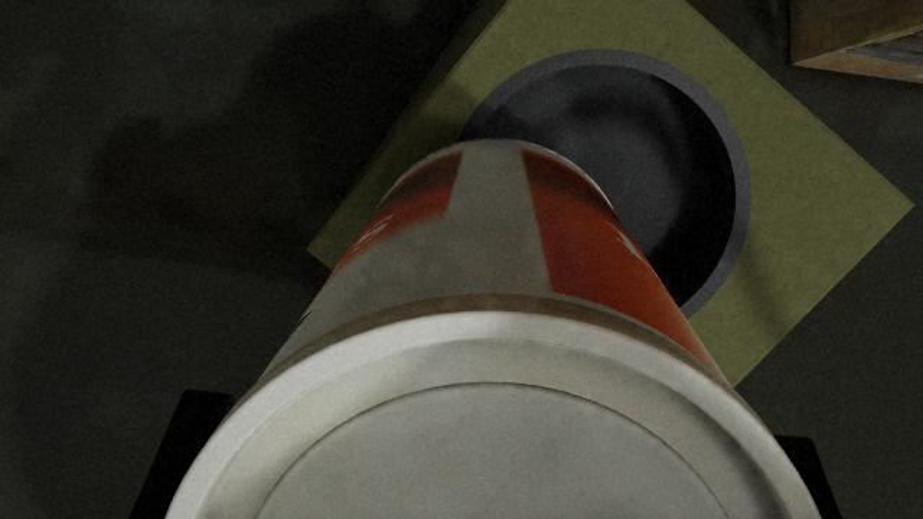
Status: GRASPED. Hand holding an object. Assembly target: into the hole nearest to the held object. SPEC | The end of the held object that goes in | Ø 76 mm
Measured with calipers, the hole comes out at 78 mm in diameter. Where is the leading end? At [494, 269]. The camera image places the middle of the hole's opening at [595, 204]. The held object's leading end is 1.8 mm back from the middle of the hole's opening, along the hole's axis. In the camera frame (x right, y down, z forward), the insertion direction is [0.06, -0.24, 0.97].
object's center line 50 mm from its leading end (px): [493, 318]
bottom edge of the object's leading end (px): [493, 393]
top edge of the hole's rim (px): [600, 64]
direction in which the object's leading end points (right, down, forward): [0.03, -0.22, 0.97]
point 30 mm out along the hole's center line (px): [603, 226]
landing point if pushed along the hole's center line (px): [494, 267]
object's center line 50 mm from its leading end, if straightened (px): [487, 321]

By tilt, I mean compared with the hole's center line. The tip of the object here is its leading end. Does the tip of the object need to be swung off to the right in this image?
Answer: Yes.

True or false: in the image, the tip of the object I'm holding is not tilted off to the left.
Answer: False

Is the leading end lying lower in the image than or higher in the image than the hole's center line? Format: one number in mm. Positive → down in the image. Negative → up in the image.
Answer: +19.0

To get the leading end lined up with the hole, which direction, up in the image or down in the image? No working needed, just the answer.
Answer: up

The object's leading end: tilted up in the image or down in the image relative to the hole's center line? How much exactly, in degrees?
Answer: down, 1.1°

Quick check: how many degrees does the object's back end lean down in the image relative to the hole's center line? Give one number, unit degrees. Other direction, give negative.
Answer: -1.1

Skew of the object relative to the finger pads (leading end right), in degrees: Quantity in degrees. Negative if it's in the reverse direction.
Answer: +0.3

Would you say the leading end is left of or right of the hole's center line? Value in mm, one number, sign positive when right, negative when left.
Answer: -28.6

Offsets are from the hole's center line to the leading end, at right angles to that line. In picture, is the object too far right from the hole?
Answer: No
